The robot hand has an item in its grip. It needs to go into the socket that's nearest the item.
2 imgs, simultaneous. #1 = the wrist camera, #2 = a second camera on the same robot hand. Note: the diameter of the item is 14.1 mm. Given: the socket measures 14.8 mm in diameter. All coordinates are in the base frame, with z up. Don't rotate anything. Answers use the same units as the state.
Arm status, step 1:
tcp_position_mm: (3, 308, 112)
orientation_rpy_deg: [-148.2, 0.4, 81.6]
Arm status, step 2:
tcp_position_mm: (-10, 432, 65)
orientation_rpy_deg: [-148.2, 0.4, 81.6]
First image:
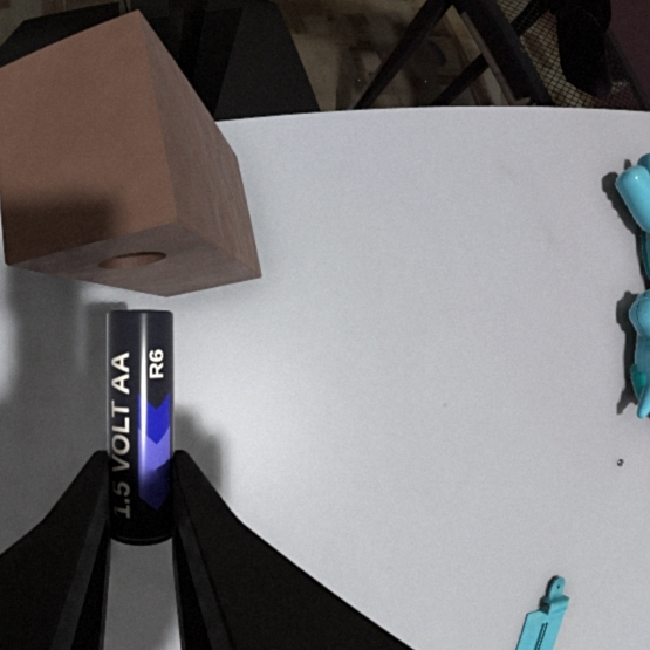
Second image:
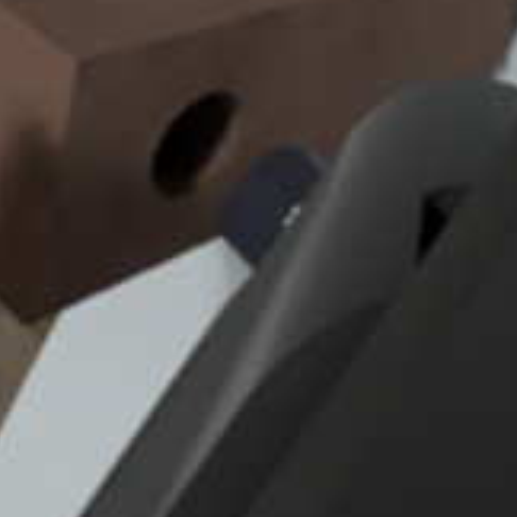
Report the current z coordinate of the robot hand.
65
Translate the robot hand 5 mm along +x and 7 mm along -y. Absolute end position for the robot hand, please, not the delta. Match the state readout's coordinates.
(-5, 425, 65)
